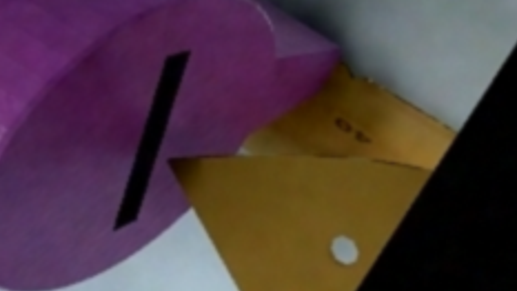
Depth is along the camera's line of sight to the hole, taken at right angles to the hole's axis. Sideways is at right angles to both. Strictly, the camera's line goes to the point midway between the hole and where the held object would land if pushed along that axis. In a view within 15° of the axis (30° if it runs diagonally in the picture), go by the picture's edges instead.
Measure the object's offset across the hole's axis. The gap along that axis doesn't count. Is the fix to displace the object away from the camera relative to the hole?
No

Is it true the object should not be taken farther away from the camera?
Yes

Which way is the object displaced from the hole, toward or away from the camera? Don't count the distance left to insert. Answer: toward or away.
away

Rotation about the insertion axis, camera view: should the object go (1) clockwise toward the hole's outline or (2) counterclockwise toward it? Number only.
2

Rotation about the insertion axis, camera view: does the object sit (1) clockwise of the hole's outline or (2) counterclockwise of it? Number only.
1

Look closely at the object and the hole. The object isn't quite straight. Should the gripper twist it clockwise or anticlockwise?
anticlockwise
